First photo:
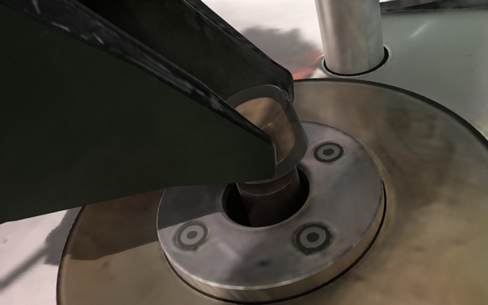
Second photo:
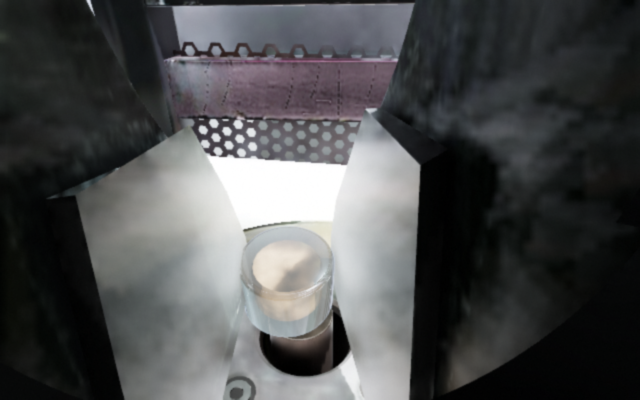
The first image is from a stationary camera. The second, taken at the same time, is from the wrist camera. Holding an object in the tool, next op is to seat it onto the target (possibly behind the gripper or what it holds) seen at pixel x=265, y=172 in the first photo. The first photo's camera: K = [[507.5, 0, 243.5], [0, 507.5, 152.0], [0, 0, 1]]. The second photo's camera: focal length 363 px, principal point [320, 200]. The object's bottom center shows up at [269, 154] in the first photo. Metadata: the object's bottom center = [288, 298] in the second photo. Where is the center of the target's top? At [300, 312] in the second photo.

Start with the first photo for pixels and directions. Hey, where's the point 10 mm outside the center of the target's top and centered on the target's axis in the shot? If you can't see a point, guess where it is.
[257, 147]
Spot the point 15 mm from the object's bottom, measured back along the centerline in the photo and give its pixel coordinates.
[248, 115]
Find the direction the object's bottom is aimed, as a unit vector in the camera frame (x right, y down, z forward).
[0.41, 0.71, 0.57]
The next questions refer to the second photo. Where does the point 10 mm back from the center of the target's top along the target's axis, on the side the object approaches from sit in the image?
[299, 286]
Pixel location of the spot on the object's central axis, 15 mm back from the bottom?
[286, 262]
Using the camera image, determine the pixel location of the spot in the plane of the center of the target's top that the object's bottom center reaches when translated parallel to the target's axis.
[289, 308]
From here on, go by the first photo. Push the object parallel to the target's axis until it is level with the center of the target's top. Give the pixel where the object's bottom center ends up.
[272, 165]
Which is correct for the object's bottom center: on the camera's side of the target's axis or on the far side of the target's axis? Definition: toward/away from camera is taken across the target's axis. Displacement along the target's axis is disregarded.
far side
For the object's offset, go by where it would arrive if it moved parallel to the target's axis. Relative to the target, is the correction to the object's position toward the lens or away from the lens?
Toward the lens
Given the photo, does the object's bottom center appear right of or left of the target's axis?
right
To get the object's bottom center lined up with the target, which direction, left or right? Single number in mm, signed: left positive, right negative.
2.7
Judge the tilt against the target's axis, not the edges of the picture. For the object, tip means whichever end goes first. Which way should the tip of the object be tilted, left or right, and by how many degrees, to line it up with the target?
Left, 9.4 degrees
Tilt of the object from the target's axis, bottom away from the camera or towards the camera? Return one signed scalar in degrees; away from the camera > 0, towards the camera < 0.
-2.5
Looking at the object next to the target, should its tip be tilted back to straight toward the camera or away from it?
Its tip should be tilted back away from the camera.
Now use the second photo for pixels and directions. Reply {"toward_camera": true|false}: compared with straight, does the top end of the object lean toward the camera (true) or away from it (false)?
{"toward_camera": true}
